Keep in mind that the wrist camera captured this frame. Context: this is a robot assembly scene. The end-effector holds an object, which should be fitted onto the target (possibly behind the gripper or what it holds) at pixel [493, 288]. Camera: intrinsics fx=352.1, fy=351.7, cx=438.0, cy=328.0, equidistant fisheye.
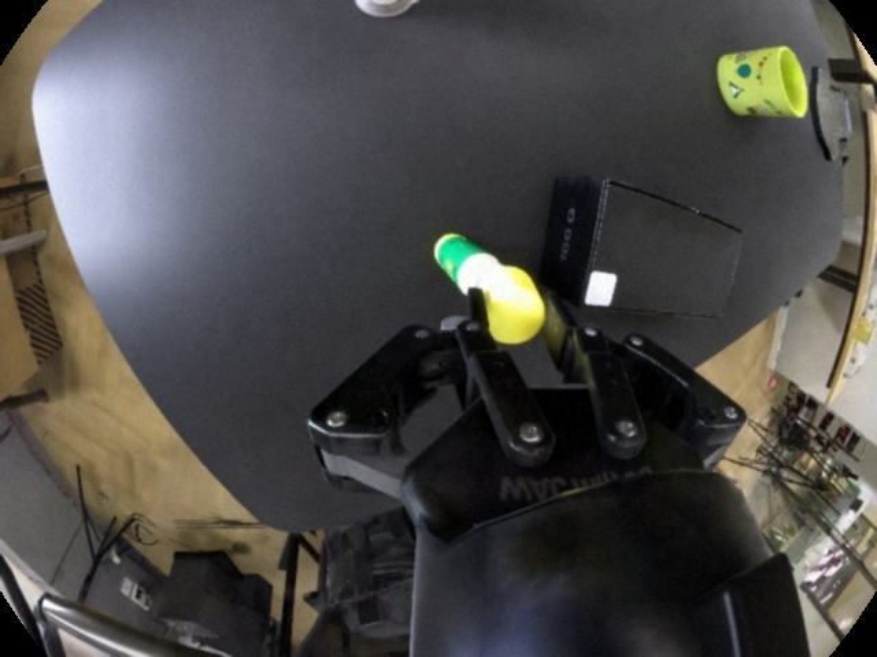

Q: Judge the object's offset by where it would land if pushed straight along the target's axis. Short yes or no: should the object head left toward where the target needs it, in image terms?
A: Yes
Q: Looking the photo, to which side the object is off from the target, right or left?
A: Right
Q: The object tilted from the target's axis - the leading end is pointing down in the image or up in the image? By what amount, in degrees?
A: Up, 6°
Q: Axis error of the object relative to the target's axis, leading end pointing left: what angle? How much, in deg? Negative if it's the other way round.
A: -12
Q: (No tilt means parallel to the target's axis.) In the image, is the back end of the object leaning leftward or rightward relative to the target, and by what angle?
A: Leftward, 12°
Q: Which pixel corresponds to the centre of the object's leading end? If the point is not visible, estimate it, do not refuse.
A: (506, 292)
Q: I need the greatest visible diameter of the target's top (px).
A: 44 px
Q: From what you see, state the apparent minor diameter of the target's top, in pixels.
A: 40 px
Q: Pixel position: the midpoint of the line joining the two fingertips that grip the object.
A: (511, 307)
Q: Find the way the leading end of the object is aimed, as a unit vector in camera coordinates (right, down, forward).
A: [0.03, -0.49, 0.87]
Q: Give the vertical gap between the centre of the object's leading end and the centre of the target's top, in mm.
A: 8.0 mm
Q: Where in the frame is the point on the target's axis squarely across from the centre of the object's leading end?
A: (498, 292)
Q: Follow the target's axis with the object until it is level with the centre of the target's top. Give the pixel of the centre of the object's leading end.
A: (501, 288)
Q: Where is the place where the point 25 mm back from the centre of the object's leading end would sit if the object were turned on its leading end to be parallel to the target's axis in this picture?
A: (524, 308)
